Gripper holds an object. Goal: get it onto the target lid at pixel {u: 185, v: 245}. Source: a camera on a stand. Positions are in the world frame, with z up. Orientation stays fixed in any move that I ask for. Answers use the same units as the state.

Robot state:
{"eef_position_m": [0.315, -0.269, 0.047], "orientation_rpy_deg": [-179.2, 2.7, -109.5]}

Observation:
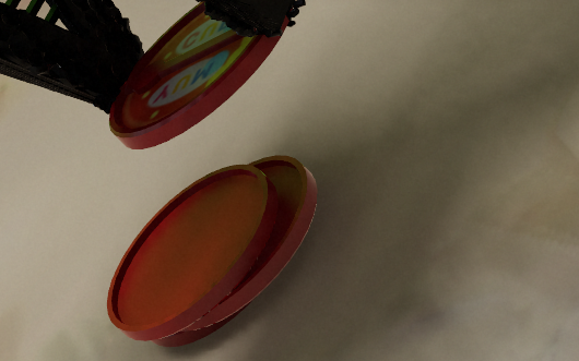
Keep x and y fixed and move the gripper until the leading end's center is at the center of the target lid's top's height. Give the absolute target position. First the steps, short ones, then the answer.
Now at [0.315, -0.269, 0.047]
Move by [0.000, 0.000, -0.032]
x: 0.315 + 0.000 = 0.315
y: -0.269 + 0.000 = -0.269
z: 0.047 - 0.032 = 0.015
=> [0.315, -0.269, 0.015]
